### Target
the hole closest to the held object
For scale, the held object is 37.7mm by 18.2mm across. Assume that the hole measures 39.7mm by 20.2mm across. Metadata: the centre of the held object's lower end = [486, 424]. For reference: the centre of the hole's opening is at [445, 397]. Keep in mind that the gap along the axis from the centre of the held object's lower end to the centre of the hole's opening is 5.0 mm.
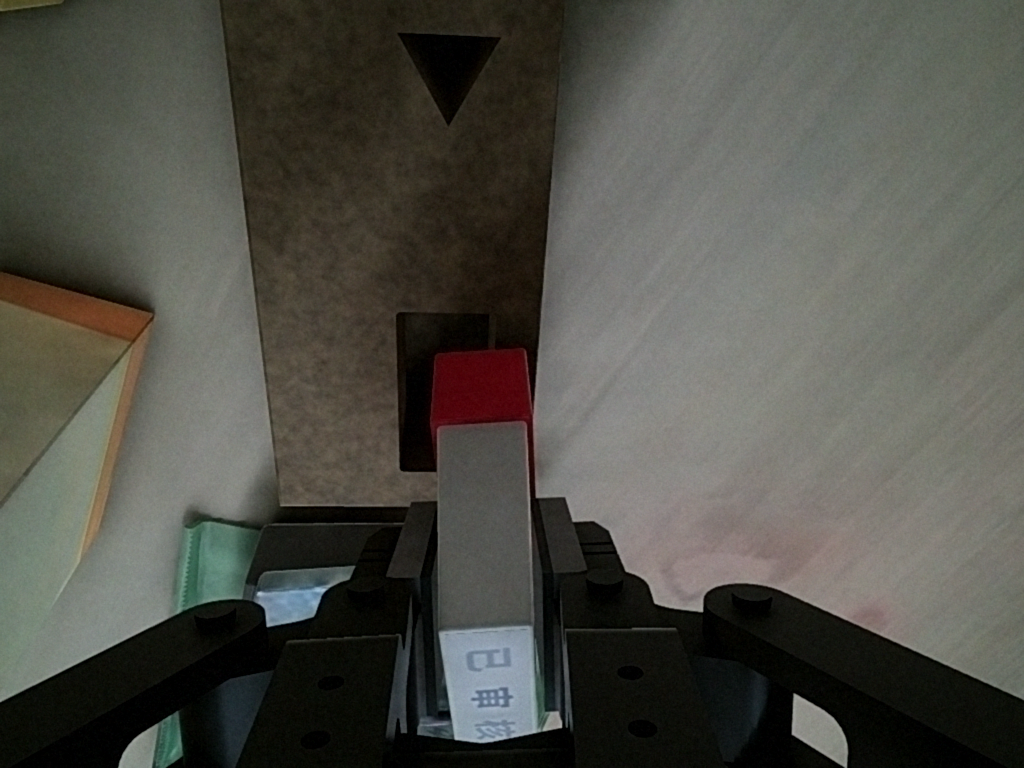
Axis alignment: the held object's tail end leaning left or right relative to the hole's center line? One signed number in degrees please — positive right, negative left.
-1
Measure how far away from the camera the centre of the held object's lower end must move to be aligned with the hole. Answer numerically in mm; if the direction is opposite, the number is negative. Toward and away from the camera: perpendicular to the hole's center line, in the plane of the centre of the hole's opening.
-3.9
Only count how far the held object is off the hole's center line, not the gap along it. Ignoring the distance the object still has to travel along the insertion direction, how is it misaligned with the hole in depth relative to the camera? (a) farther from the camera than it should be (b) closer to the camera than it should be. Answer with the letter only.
a
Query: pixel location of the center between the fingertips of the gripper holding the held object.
[489, 563]
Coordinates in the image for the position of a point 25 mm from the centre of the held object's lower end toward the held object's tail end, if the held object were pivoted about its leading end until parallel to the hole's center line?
[490, 499]
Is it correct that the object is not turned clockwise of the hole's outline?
Yes
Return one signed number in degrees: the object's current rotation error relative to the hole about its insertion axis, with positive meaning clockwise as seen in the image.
-6
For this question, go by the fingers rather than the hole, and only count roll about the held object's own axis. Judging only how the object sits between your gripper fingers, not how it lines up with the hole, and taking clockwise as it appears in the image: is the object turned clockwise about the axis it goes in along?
No
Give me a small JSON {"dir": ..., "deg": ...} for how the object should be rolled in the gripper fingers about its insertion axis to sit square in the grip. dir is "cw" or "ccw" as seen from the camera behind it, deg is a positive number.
{"dir": "cw", "deg": 2}
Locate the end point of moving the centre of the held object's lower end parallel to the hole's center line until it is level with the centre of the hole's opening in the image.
[485, 411]
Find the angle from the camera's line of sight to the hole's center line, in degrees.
32
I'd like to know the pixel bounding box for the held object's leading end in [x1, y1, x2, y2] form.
[434, 347, 531, 492]
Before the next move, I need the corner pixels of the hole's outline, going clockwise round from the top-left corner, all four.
[395, 311], [496, 313], [489, 472], [399, 471]
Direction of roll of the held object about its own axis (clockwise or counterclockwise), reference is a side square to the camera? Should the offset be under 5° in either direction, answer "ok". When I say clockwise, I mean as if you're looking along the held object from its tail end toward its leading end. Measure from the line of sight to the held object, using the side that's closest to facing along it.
ok
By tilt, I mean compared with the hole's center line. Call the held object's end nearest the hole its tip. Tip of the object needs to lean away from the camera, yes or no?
Yes
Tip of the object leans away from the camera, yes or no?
No
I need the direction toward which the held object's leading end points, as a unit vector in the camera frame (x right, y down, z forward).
[-0.04, -0.58, 0.81]
